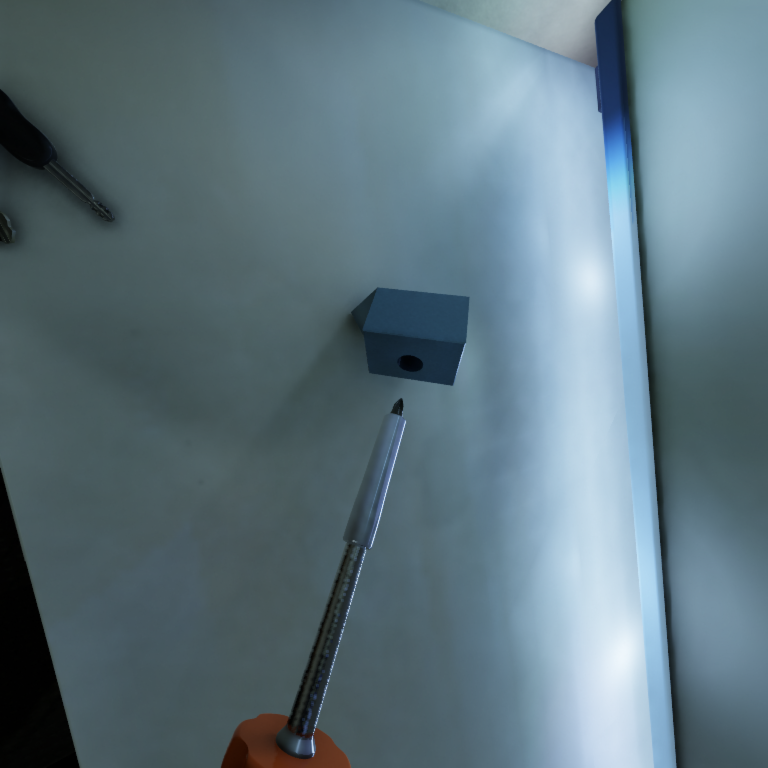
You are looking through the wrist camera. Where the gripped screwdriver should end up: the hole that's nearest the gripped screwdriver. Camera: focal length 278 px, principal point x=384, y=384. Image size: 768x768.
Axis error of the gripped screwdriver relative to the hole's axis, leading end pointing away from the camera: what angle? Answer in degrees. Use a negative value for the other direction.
3
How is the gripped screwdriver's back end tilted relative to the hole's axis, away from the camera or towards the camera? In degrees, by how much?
3 degrees towards
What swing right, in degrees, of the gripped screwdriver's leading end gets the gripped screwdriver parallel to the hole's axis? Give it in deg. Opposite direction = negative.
-4
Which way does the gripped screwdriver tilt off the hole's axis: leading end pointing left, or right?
right
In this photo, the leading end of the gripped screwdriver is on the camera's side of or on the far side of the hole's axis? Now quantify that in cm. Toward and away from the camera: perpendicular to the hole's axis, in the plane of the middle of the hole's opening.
0.31 cm to the far side
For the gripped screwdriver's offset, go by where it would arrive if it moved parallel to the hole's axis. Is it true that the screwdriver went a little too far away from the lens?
Yes
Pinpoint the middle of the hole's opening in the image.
x=410, y=363
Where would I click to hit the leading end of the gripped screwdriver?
x=401, y=398
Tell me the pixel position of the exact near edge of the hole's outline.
x=411, y=355
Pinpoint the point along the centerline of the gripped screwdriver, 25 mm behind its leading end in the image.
x=386, y=448
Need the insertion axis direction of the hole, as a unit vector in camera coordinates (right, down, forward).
[0.21, -0.82, 0.54]
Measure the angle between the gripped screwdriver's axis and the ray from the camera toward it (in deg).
57
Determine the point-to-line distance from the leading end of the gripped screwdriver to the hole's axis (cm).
0.31
